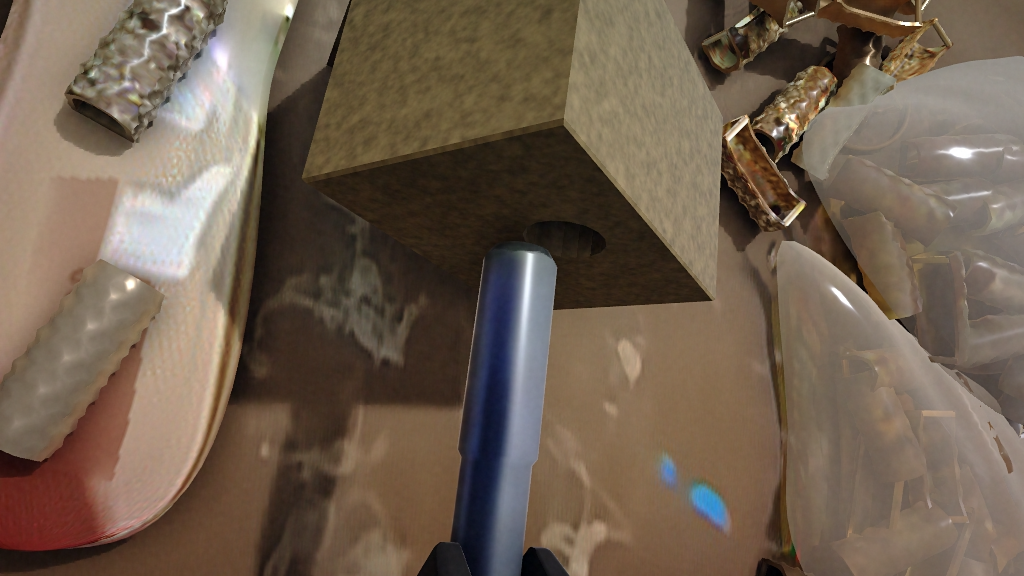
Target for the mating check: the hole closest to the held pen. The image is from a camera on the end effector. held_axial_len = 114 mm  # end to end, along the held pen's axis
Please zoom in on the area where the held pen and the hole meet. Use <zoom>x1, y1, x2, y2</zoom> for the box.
<zoom>330, 146, 760, 576</zoom>
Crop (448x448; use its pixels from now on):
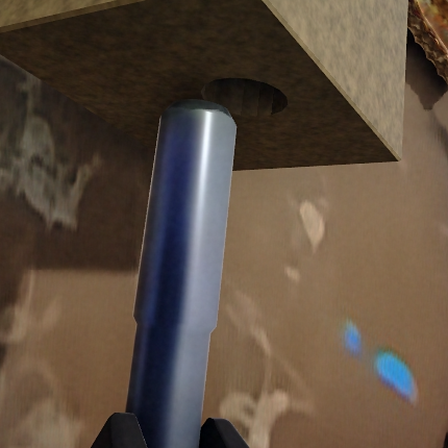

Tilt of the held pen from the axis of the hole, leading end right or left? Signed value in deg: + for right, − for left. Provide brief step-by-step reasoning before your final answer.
Leading end at (200, 108)
50 mm back along its center line: (161, 428)
If it were straight, that would be at (152, 431)
The difference has a component of 8.2 px right
At about 6.9 px/mm, that's 8.2 / 6.9 = 1.2 mm
Its back end leans asin(1.2 / 50) = 1° that way, so its leading end points left
Answer: -1

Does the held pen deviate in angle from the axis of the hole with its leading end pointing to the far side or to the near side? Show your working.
If it were straight, the held pen would be seen about 67° from end-on
It's seen about 73° from end-on
Its back end leans 73 - 67 = 6° to the far side, so its leading end points to the near side
Answer: Near side

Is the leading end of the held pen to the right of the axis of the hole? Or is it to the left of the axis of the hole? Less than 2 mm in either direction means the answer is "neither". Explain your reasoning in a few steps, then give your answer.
Leading end at (200, 108), hole at (244, 98)
Gap along the axis ≈ 3.1 mm
Pushed straight in, it lands at (202, 91)
Its miss has a component of 42.1 px left
Scale that way ≈ 5.99 px/mm
Offset = 42.1 / 5.99 = 7.0 mm
Answer: Left

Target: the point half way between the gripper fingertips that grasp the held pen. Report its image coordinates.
(155, 435)

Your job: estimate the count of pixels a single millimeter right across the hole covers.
6.0

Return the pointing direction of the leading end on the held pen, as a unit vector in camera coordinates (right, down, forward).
[0.12, -0.96, 0.23]

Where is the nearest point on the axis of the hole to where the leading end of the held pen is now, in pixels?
(242, 114)
